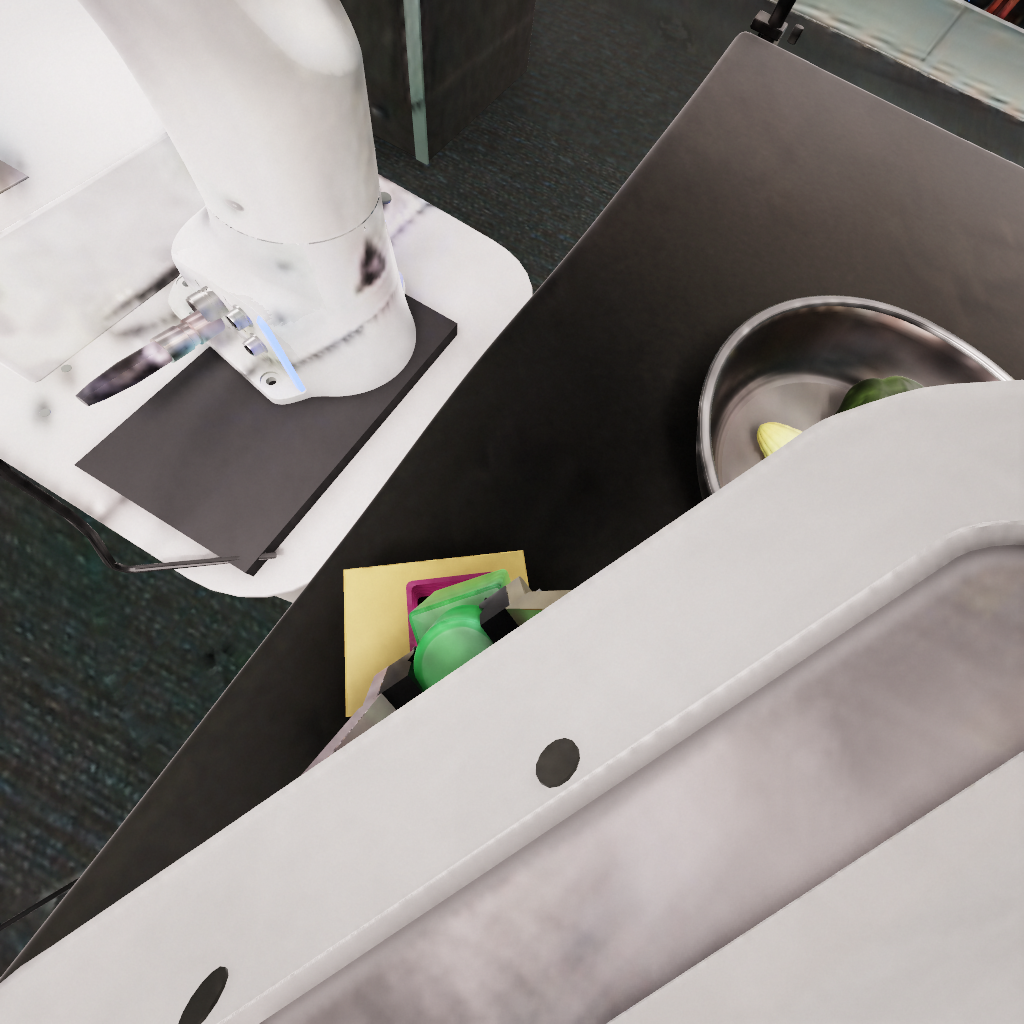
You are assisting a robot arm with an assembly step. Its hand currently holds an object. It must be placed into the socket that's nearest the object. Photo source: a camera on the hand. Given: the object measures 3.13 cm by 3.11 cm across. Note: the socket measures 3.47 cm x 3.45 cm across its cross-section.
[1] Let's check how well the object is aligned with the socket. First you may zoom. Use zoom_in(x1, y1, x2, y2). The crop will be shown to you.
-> zoom_in(370, 470, 600, 700)
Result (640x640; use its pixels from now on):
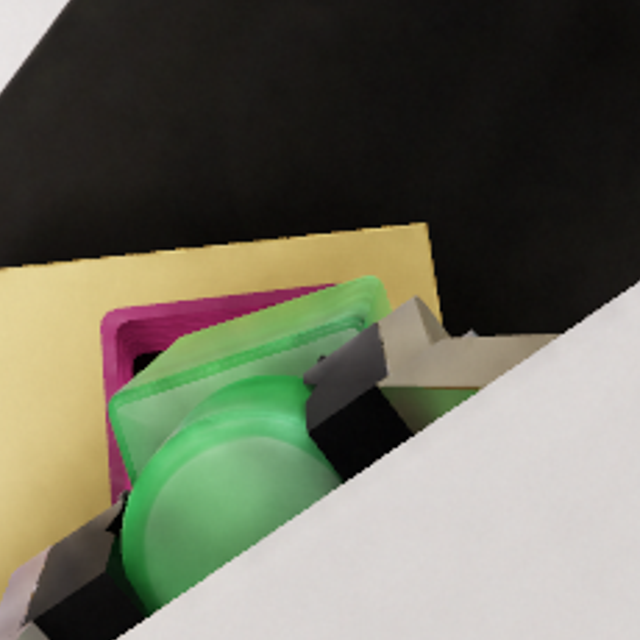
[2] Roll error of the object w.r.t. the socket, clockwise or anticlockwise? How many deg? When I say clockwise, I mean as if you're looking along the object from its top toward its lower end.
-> Anticlockwise, 11°
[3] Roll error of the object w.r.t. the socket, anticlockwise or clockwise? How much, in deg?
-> Anticlockwise, 11°
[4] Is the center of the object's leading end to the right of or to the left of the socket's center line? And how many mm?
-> Right, 10 mm
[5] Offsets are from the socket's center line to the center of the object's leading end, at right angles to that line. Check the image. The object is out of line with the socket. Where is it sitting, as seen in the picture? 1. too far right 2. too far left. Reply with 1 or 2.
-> 1
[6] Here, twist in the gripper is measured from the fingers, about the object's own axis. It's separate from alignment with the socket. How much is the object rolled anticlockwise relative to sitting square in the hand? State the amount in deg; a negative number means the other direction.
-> -16
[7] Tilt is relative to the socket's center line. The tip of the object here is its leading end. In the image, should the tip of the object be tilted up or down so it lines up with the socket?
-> down
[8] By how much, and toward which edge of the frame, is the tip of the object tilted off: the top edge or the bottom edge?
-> 19° toward the top edge
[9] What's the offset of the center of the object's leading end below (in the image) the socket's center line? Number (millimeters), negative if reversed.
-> -1
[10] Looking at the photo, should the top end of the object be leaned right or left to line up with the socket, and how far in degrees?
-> Right, 9°
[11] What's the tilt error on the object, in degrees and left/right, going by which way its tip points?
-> 9° right
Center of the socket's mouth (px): [241, 425]
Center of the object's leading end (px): [310, 409]
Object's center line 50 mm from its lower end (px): [255, 531]
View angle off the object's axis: 15°
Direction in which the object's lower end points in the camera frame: [0.04, 0.01, 1.00]
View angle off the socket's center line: 5°
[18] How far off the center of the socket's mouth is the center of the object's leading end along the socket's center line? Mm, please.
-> Unclear when looking along the axis: roughly 0 to 17 mm. A look from the side would help.
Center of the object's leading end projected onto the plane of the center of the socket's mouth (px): [306, 415]
